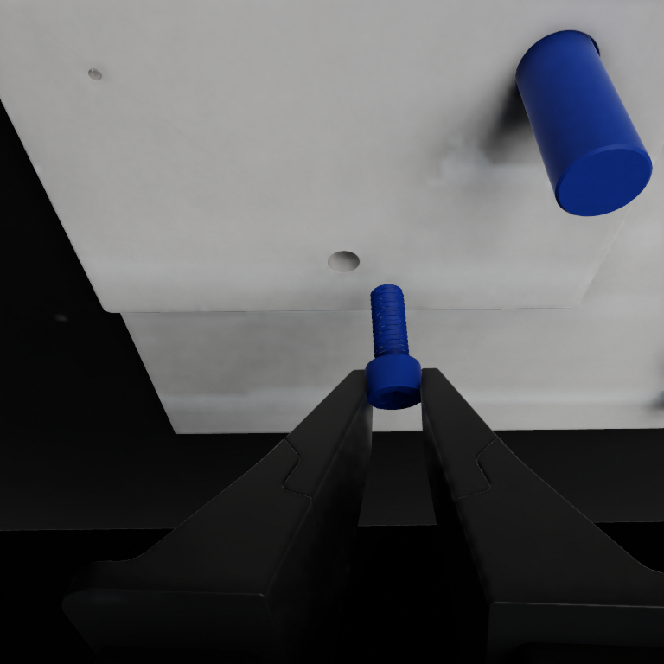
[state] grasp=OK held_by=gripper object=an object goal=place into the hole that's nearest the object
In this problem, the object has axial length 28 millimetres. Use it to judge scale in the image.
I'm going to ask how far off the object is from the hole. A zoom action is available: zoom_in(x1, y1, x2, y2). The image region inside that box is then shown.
zoom_in(210, 140, 500, 430)
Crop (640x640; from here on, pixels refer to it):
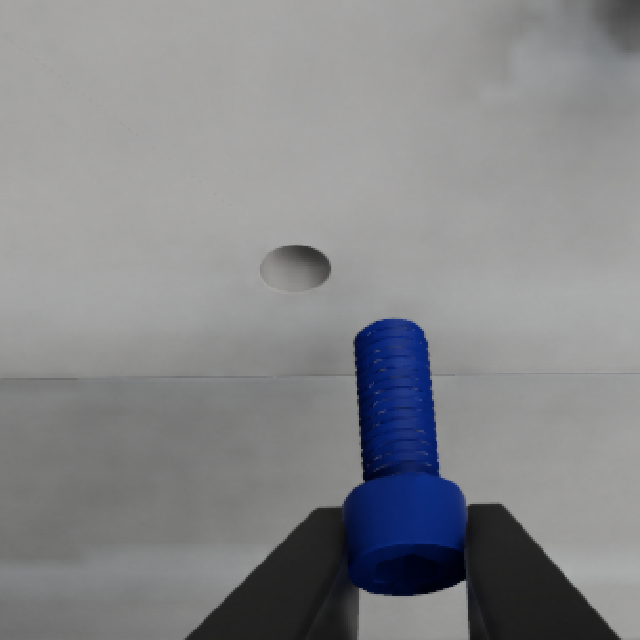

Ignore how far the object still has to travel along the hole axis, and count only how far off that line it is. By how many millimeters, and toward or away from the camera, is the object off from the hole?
14 mm toward the camera.

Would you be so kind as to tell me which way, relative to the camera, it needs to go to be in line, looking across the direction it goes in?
Away from the camera

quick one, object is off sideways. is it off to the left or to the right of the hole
to the right

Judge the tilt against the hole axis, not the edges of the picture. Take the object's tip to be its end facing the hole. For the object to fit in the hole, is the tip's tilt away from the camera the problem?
No

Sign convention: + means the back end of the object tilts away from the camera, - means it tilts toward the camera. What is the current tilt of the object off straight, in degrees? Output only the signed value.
+4.5
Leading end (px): [390, 339]
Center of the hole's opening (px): [294, 270]
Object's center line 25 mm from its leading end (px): [406, 543]
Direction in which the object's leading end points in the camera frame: [-0.02, -0.85, 0.52]
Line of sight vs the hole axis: 47.6°
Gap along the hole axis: 2.4 cm
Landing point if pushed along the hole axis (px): [377, 188]
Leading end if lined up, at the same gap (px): [299, 417]
